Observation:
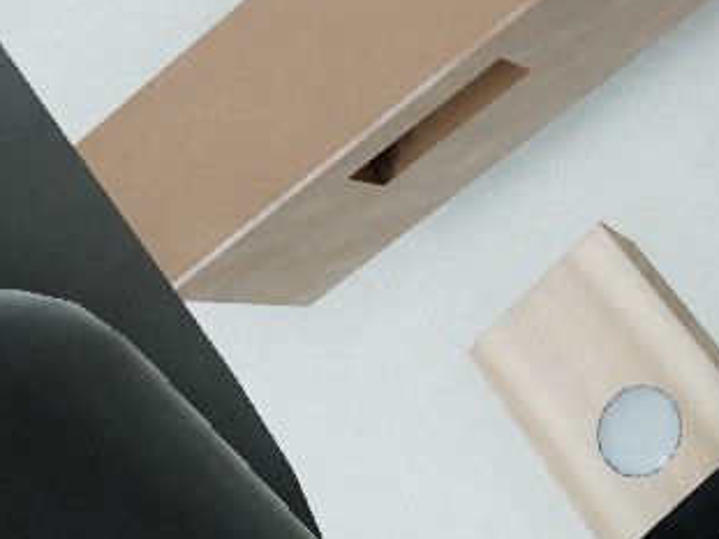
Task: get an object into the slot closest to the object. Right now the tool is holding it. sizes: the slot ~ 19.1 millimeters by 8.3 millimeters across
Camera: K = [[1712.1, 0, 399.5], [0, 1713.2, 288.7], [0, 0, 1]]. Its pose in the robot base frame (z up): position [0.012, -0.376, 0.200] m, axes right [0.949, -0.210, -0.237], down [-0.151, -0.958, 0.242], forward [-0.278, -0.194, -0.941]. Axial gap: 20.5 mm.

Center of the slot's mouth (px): (439, 124)
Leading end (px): (548, 296)
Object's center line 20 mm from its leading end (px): (669, 456)
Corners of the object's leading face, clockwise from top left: (462, 352), (598, 219), (633, 240), (500, 369)
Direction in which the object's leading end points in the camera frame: [-0.47, -0.68, 0.56]
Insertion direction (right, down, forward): [-0.50, -0.82, 0.26]
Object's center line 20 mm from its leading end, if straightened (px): (666, 481)
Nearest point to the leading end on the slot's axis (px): (551, 300)
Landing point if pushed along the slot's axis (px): (435, 118)

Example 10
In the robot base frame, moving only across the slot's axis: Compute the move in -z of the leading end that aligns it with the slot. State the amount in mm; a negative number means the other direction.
2

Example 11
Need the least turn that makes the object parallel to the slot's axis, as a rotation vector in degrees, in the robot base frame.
[17, 5, -9]

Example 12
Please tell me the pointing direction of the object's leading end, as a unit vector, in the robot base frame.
[-0.50, 0.64, -0.58]

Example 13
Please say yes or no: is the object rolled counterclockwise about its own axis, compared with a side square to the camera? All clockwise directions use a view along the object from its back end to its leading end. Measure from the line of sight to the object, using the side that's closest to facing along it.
Yes

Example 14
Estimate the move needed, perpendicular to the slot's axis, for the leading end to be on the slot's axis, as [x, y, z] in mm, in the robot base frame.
[-0.2, -0.8, -1.8]

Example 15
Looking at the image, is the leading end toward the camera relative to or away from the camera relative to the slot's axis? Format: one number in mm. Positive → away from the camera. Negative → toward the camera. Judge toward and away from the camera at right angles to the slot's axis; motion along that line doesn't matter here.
-2

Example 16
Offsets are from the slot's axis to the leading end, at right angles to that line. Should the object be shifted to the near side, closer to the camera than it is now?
No

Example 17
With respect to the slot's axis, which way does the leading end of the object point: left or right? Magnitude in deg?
Left, 4°

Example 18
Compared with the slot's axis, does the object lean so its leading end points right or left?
Left

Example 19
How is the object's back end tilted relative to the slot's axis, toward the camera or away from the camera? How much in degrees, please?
Toward, 19°

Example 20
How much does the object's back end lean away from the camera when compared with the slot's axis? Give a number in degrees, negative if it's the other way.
-19

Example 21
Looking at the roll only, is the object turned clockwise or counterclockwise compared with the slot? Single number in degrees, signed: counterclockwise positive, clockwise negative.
0
